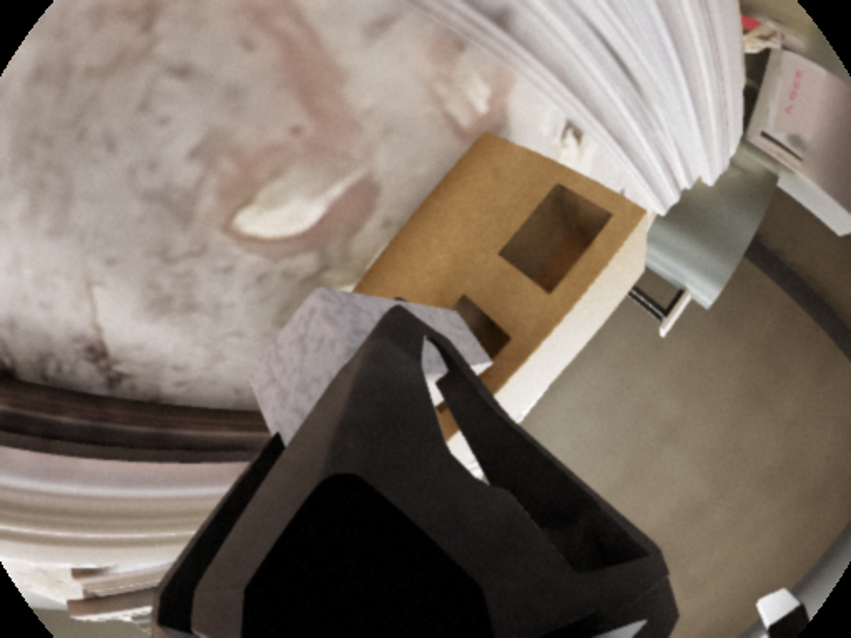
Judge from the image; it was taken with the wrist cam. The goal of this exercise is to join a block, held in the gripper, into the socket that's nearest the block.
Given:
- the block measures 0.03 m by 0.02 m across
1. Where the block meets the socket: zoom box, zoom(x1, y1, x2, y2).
zoom(220, 180, 550, 510)
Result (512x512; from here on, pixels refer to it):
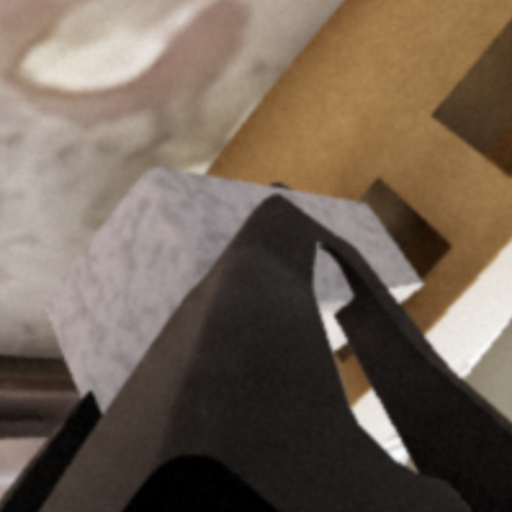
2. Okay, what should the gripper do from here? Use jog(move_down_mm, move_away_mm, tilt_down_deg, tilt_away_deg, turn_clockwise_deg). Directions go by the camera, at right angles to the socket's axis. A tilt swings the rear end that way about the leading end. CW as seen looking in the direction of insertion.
jog(-4.6, 0.0, -10, 6, -12)
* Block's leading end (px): (343, 286)
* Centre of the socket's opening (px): (361, 268)
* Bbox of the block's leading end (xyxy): [272, 203, 425, 362]
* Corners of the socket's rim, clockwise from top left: (378, 176), (452, 246), (342, 364), (283, 287)
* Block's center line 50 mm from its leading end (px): (163, 307)
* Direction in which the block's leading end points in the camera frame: [0.50, 0.05, 0.86]
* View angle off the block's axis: 27.7°
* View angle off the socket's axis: 29.8°
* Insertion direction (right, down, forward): [0.54, 0.25, 0.81]
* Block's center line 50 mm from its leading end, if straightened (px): (155, 231)
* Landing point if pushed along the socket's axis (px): (355, 289)
